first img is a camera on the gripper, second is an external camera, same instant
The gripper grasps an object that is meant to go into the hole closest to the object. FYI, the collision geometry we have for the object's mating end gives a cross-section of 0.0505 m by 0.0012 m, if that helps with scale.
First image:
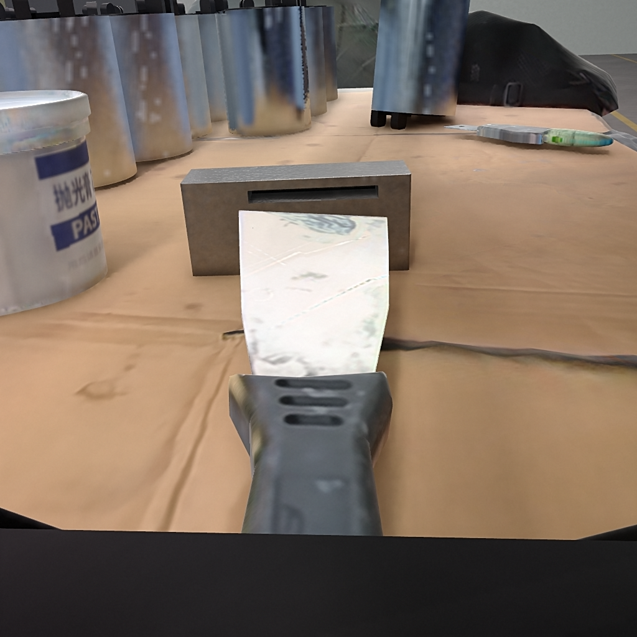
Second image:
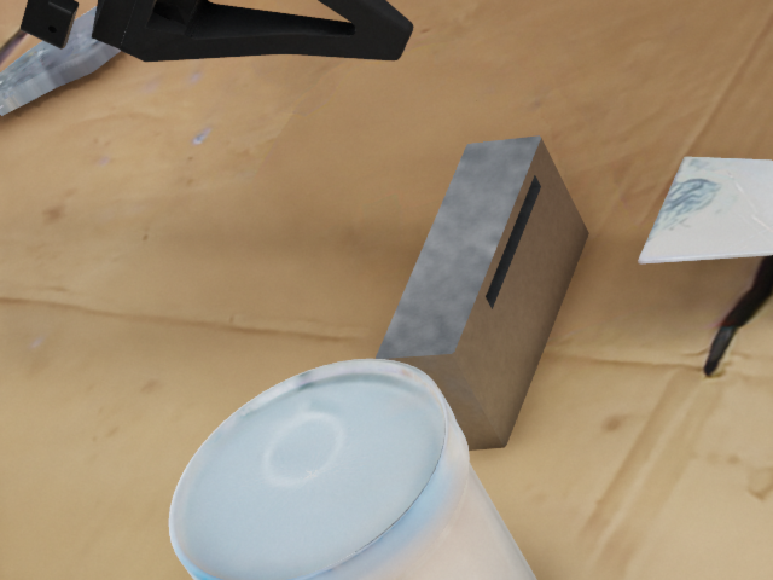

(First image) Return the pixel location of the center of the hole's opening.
(313, 194)
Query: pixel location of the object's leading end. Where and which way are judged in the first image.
(313, 215)
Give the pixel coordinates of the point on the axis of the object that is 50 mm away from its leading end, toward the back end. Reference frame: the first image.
(312, 287)
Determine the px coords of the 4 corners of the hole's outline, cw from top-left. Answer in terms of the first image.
(247, 190), (378, 185), (378, 198), (248, 203)
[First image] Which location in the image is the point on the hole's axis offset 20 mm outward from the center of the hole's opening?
(312, 207)
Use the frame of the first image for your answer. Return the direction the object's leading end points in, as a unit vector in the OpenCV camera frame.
[0.00, -0.54, 0.84]
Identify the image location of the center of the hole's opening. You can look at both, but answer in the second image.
(513, 240)
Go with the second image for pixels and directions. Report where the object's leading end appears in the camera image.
(661, 209)
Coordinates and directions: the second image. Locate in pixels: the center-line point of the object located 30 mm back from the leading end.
(756, 209)
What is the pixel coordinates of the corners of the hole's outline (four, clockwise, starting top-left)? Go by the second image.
(534, 174), (541, 186), (492, 309), (485, 297)
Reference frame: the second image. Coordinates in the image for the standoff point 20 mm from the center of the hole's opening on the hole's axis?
(571, 235)
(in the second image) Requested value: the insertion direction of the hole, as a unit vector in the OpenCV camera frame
[-0.86, 0.07, 0.50]
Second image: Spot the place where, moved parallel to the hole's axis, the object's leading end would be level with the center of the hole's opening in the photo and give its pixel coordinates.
(506, 223)
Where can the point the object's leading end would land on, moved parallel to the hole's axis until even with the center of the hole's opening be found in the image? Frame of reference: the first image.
(313, 178)
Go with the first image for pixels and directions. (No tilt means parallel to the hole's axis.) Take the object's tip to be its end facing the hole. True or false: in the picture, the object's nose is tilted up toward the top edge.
True
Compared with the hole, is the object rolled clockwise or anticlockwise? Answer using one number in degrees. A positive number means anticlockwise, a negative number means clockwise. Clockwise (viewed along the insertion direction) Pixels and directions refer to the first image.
-5.2
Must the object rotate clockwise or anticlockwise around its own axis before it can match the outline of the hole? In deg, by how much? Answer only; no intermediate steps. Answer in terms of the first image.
Anticlockwise, 5.2°
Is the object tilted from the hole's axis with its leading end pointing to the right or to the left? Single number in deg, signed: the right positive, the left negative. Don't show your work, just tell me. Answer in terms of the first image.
0.2
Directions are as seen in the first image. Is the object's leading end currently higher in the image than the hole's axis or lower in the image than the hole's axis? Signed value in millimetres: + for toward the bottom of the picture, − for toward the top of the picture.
-7
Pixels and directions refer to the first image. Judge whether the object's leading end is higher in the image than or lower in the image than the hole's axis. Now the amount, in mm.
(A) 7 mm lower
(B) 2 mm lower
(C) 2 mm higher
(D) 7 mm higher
D
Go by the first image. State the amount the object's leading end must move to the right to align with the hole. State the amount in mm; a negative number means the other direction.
0
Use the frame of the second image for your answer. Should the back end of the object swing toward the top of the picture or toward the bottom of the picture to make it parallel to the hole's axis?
Up
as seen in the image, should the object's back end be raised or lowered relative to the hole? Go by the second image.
it should be raised.
